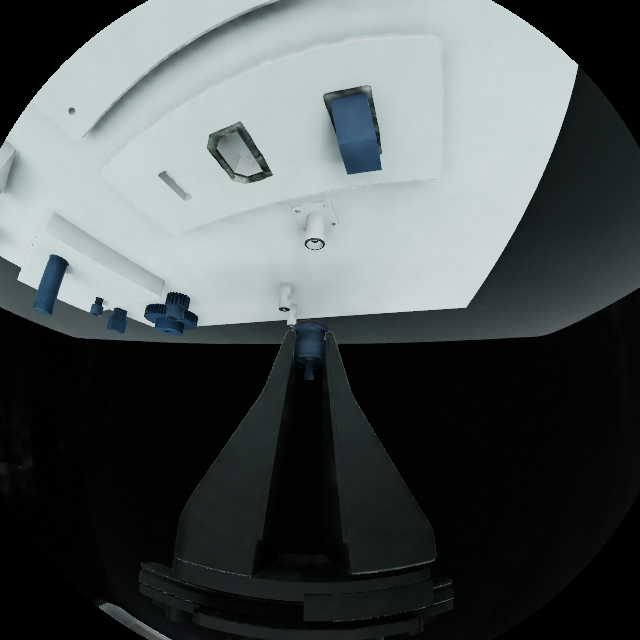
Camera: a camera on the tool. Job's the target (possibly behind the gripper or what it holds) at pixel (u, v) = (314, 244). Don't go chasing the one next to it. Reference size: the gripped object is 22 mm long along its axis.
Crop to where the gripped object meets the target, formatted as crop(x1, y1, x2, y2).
crop(210, 200, 400, 390)
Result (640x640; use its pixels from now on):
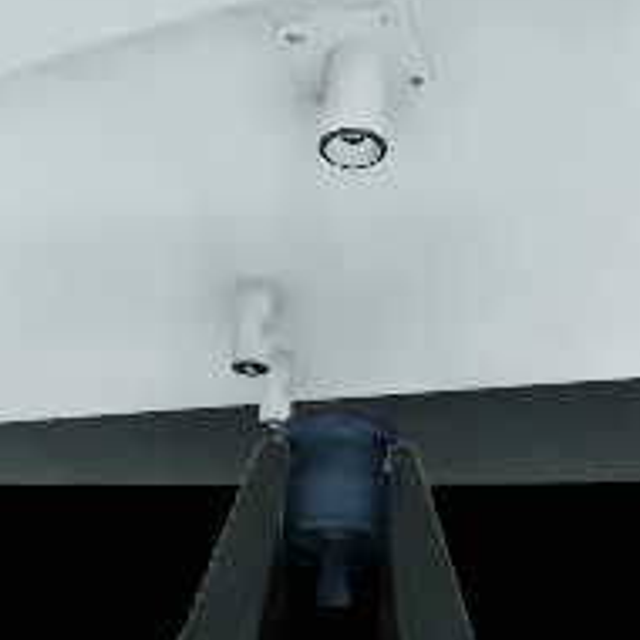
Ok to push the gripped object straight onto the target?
No. Tilt the gripped object's rear end 16° to the far side, pivoting on its leading end. Move the gripped object 9.7 mm to the near side. Then slide it straight on.
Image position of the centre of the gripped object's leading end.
(338, 433)
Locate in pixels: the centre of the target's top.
(352, 151)
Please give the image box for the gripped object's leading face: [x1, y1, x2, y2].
[278, 400, 398, 463]
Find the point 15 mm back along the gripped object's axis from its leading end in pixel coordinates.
(334, 551)
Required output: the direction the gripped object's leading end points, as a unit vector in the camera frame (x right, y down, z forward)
[0.01, -0.84, 0.55]
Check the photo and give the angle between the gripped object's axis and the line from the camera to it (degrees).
59°
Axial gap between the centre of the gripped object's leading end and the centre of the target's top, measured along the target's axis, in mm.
32.9 mm
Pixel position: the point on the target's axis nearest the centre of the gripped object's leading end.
(341, 409)
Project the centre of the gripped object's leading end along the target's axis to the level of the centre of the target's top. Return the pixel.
(349, 193)
